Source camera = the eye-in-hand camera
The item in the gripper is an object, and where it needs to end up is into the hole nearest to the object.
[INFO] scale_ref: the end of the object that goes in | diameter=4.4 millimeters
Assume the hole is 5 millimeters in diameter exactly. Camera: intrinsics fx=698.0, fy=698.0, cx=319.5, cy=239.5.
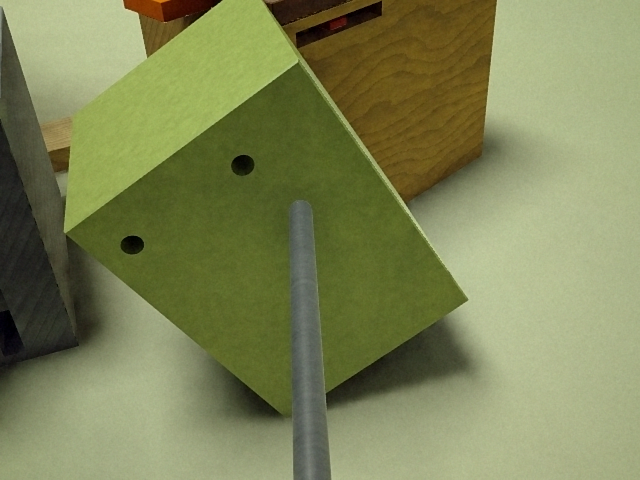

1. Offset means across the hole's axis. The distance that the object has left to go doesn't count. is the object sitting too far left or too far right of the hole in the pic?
too far right
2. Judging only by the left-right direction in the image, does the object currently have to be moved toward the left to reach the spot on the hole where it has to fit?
Yes
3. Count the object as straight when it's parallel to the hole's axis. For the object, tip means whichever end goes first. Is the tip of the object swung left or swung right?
It's swung right.
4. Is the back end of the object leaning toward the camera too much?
Yes
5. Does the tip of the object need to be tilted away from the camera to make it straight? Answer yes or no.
no
